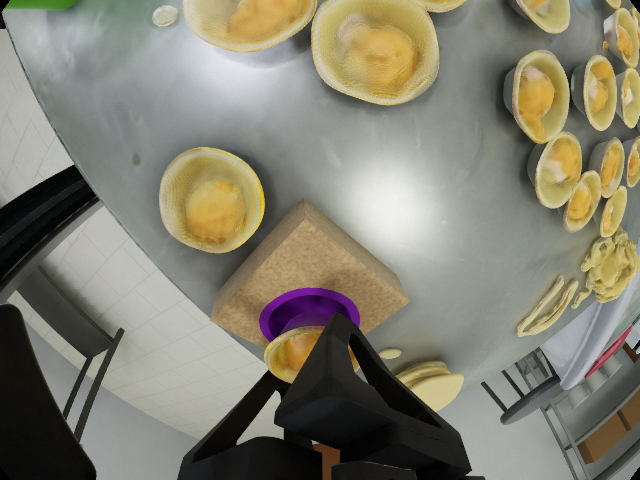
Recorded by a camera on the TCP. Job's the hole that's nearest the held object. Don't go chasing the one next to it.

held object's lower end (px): (311, 330)
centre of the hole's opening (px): (310, 325)
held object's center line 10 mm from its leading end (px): (313, 343)
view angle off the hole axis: 49°
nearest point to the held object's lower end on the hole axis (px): (310, 329)
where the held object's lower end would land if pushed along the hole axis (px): (311, 327)

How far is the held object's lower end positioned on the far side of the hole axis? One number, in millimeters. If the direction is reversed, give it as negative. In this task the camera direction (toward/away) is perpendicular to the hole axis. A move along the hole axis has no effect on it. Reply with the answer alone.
1

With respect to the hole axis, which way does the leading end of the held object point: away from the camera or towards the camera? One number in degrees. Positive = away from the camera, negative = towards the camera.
5

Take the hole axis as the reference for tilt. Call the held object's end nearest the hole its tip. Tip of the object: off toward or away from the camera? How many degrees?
Away, 5°
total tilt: 5°
